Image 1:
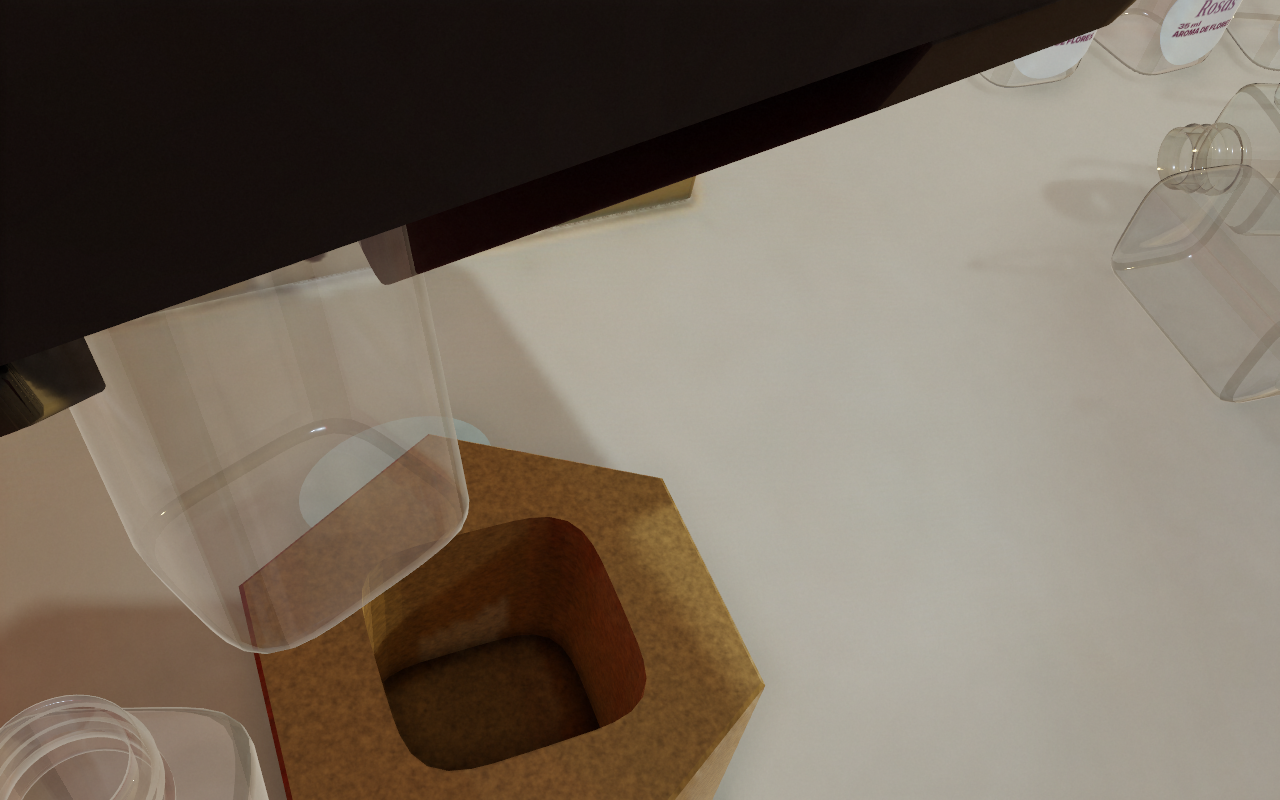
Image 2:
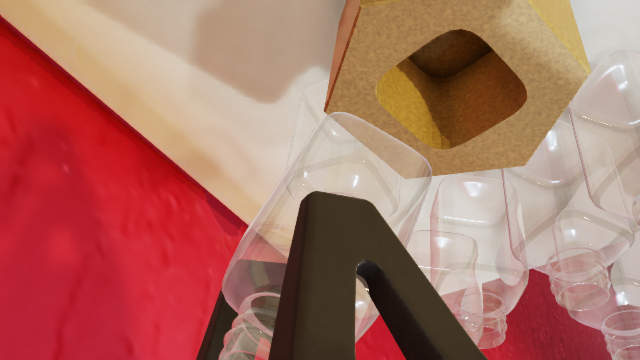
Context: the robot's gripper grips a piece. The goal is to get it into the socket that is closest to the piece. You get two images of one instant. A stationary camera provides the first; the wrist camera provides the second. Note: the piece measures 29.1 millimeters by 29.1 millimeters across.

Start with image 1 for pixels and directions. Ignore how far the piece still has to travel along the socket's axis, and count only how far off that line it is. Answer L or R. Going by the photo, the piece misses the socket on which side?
L
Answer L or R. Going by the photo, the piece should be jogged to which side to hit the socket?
R
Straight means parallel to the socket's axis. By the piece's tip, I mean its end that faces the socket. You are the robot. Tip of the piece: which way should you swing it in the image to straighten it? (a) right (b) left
b
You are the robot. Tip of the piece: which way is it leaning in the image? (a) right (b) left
a
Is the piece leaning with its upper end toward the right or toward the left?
Its upper end is leaning toward the left.
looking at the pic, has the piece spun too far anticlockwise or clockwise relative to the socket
anticlockwise
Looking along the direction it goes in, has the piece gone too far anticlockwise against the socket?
Yes
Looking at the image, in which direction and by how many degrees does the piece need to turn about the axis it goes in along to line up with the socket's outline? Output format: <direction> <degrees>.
clockwise 23
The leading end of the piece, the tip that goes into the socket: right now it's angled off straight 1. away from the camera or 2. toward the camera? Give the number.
2
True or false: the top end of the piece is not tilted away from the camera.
False
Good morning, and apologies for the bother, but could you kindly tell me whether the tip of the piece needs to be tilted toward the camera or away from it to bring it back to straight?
Away
